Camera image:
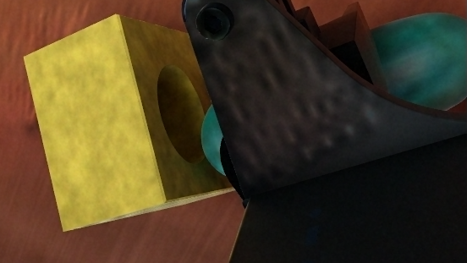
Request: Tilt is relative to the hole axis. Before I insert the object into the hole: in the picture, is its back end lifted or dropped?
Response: Lifted
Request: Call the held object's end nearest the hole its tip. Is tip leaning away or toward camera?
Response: toward
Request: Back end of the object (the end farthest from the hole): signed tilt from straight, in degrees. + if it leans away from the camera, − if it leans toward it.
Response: 14°
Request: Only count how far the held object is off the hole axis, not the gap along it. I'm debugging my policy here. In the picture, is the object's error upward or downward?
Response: Downward
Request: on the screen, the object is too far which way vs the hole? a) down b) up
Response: a
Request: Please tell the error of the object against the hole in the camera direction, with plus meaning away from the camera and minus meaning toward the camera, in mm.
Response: +3.4 mm
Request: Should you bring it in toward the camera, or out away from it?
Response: In toward the camera
